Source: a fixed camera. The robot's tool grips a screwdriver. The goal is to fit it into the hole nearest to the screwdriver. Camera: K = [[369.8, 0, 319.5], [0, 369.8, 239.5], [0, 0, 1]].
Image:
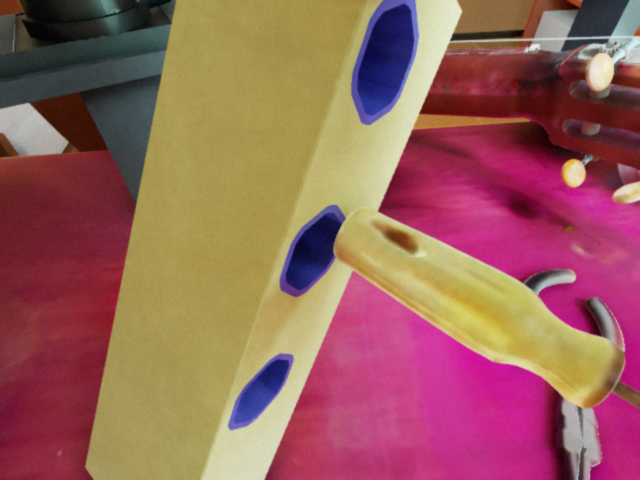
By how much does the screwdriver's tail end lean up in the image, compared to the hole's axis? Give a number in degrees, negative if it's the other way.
-1
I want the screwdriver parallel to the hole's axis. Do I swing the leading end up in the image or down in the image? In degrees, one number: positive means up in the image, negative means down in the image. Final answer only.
-1
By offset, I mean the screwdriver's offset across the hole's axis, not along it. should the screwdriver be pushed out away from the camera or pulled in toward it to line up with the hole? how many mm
pulled in toward the camera, 2.1 mm
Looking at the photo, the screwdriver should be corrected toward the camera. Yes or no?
Yes
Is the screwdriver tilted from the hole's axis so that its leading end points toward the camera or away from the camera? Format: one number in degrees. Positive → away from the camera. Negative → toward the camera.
-2
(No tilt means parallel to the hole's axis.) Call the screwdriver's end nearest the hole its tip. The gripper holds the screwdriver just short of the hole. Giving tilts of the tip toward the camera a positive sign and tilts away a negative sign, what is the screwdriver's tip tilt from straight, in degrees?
+2°
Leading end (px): [349, 231]
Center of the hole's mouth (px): [315, 252]
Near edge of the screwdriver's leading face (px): [340, 225]
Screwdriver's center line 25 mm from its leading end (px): [427, 277]
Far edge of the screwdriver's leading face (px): [357, 237]
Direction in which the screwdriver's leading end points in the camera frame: [-0.78, -0.48, 0.40]
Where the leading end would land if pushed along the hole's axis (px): [335, 224]
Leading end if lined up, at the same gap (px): [329, 260]
